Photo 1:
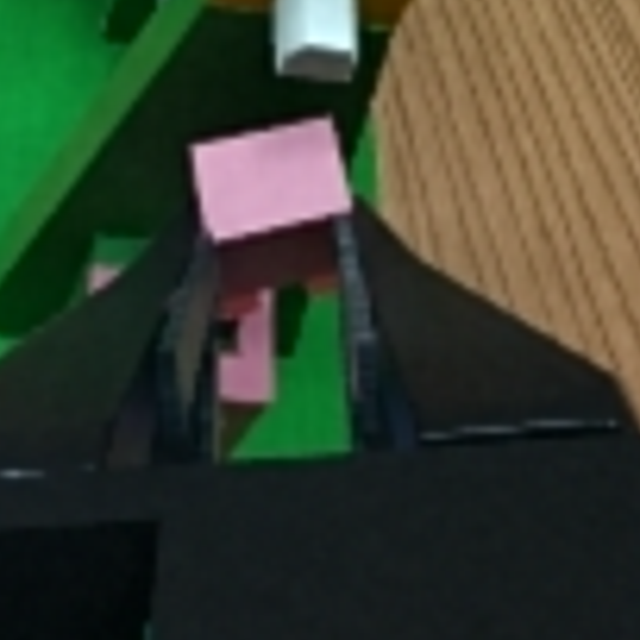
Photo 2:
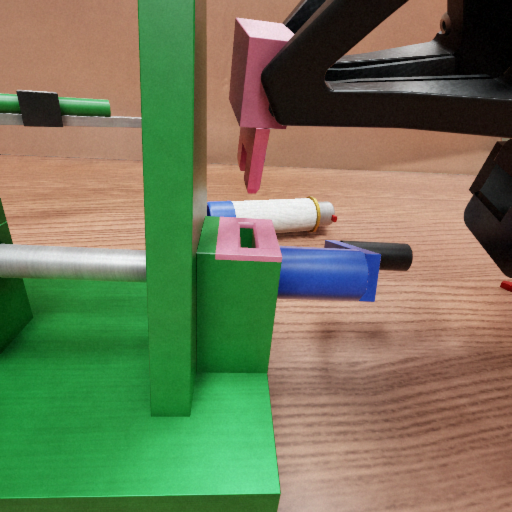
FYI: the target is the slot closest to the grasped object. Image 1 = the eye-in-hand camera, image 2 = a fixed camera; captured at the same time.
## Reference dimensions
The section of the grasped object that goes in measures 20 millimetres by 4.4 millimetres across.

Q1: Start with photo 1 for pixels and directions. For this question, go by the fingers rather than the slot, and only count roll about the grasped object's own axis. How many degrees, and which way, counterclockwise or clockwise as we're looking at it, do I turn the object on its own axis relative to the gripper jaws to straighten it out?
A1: 9 degrees clockwise

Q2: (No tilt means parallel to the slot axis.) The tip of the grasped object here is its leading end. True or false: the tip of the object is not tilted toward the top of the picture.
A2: False

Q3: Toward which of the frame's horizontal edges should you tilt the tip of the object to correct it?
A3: Toward the bottom edge

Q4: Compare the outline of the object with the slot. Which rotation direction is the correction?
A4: Clockwise

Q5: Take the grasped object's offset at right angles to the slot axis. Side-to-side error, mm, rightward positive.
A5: 13.2 mm

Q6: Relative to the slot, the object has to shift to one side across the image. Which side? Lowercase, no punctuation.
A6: left

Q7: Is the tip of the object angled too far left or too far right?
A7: Too far right

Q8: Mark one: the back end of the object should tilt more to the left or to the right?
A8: right
